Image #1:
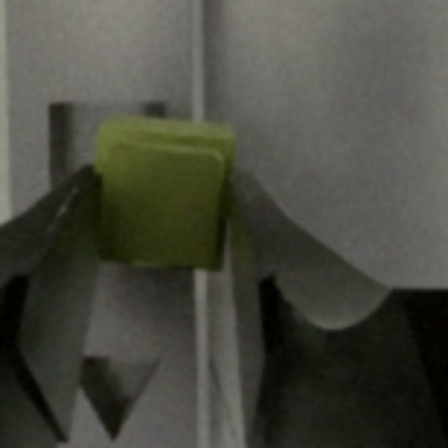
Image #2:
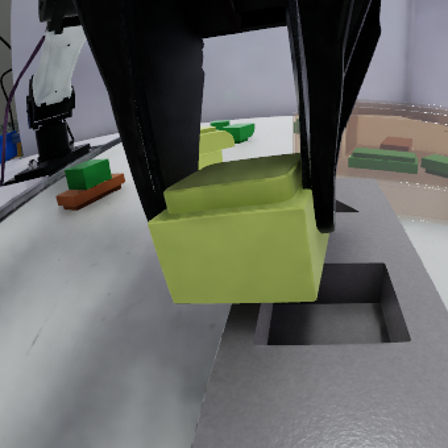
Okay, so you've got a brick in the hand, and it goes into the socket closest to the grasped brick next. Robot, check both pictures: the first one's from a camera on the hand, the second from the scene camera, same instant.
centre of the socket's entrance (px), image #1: (107, 161)
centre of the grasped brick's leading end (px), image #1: (164, 178)
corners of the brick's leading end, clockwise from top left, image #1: (109, 113), (231, 125), (219, 242), (98, 231)
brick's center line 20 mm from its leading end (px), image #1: (160, 201)
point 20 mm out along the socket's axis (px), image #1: (86, 176)
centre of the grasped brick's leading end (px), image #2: (258, 266)
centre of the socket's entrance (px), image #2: (329, 297)
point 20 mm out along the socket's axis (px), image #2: (331, 220)
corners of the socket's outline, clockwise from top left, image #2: (269, 263), (384, 262), (411, 341), (252, 344)
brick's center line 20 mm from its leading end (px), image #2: (242, 185)
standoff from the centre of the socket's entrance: 7.0 mm
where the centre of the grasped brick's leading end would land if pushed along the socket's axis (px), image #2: (261, 290)
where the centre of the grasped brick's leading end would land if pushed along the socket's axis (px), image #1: (168, 173)

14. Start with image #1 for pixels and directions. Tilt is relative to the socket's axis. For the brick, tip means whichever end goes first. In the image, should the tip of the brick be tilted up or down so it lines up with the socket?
down

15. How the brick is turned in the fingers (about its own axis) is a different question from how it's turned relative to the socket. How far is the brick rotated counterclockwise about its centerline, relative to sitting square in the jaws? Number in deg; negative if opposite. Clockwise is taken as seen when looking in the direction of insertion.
-5

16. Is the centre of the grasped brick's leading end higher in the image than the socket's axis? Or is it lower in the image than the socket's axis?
lower

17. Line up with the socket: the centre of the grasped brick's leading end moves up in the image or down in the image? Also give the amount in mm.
up, 3.0 mm

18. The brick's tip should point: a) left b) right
b

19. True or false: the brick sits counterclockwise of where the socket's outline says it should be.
False.

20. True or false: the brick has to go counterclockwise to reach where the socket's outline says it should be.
True.
